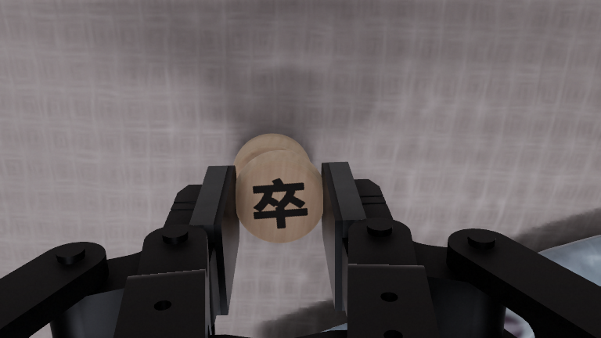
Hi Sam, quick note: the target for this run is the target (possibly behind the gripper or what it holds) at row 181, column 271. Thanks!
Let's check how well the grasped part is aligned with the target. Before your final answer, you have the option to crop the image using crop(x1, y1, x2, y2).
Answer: crop(150, 50, 370, 270)
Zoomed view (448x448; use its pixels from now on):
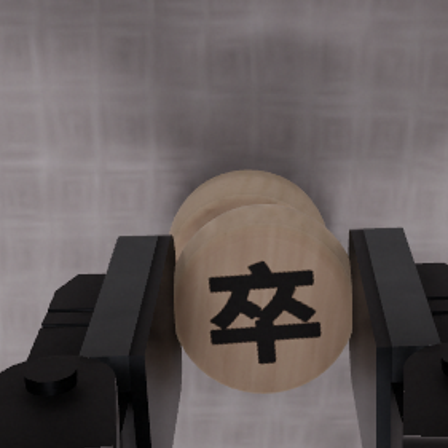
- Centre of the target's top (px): (247, 268)
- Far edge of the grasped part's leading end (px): (261, 364)
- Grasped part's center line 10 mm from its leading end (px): (264, 311)
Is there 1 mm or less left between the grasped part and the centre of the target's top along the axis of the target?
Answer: No
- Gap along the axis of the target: 16.0 mm
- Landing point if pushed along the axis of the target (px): (265, 229)
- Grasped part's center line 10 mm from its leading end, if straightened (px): (263, 323)
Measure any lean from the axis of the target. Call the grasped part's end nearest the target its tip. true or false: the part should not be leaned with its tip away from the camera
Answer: true
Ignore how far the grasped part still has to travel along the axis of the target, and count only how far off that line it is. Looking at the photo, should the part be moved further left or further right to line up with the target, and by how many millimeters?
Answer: Further left, 2.4 mm
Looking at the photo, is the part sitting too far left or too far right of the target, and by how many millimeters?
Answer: Too far right, 2.4 mm
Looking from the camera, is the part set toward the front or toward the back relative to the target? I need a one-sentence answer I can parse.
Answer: It is set toward the front.
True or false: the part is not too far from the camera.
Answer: True
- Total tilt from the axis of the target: 10.2 degrees
